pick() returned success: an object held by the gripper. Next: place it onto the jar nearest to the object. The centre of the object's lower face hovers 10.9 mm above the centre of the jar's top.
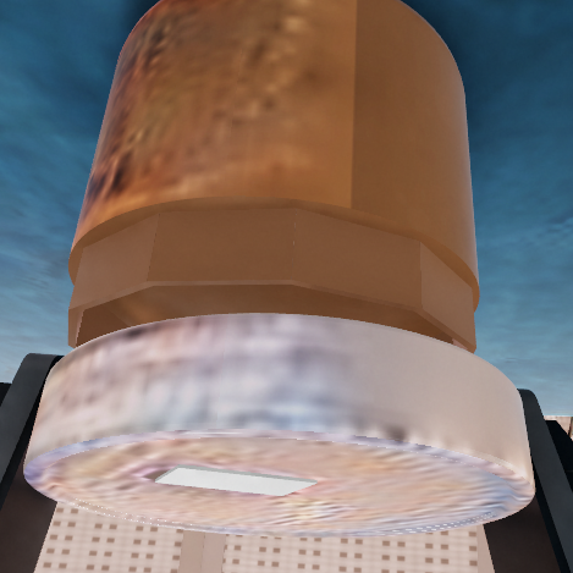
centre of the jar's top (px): [271, 362]
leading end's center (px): [284, 421]
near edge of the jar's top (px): [273, 278]
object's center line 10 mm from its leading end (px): [282, 475]
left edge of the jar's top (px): [72, 349]
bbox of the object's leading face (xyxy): [48, 310, 521, 474]
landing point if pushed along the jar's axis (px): [288, 365]
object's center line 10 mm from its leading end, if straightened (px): [281, 476]
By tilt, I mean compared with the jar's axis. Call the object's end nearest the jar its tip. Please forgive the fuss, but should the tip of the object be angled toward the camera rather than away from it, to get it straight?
Yes
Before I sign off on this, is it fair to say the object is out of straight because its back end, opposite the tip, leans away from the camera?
No
